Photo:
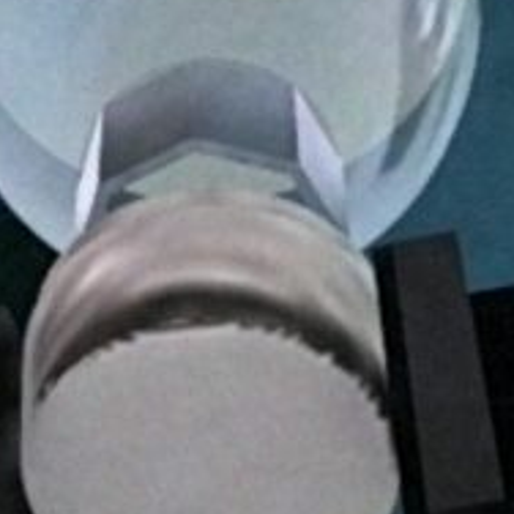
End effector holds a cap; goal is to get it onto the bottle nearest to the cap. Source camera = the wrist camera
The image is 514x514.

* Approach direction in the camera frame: [0.07, -0.58, 0.81]

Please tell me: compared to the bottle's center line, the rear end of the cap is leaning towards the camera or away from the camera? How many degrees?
Away, 1°
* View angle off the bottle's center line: 32°

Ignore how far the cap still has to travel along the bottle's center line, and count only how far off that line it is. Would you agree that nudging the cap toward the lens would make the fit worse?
Yes
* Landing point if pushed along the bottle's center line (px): (210, 224)
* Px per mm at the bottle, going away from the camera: 9.2
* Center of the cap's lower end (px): (210, 336)
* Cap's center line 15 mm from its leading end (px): (211, 444)
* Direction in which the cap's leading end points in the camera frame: [0.06, -0.59, 0.80]
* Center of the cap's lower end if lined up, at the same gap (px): (209, 373)
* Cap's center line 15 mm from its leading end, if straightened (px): (210, 441)
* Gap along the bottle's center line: 18.1 mm
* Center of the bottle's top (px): (209, 260)
